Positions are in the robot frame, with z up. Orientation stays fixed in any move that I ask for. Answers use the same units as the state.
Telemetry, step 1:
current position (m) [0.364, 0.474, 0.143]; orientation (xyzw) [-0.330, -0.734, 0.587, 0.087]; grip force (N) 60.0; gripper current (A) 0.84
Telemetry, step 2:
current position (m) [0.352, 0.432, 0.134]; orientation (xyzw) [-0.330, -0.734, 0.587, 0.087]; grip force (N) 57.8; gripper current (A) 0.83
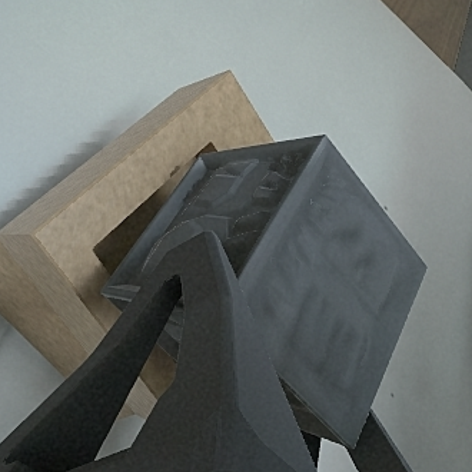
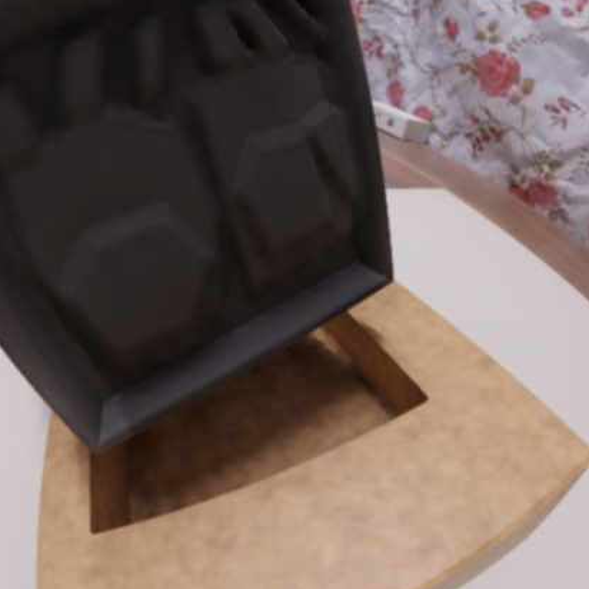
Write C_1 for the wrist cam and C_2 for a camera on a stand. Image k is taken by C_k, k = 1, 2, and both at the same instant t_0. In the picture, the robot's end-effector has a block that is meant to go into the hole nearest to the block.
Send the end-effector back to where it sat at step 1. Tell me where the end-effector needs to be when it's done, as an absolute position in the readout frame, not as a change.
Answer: [0.364, 0.474, 0.143]
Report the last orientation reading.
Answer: [-0.330, -0.734, 0.587, 0.087]
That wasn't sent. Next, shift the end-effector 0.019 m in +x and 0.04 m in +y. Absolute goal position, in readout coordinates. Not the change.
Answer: [0.371, 0.472, 0.134]
